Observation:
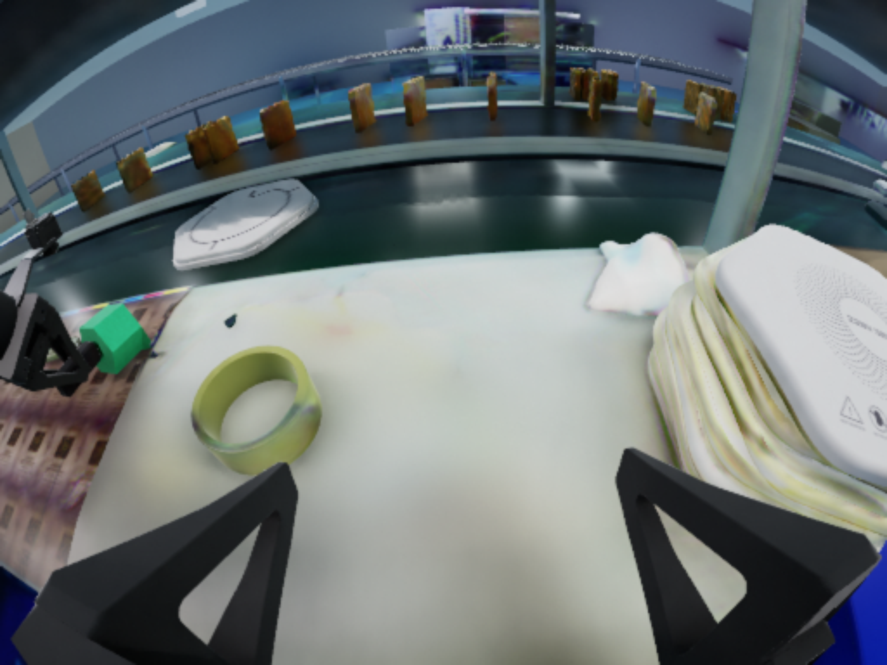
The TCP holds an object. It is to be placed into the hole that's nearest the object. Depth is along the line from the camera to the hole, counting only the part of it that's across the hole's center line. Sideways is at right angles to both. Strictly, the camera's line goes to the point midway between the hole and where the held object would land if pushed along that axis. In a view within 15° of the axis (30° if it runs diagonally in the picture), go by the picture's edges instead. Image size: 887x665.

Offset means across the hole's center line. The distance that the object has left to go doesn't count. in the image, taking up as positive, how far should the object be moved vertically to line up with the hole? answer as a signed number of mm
-4.2 mm
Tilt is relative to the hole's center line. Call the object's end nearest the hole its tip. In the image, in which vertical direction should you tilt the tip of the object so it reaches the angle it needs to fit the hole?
Down
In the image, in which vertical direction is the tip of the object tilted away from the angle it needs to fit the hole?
Up
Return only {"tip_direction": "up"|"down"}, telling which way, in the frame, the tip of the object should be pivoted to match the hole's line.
{"tip_direction": "down"}
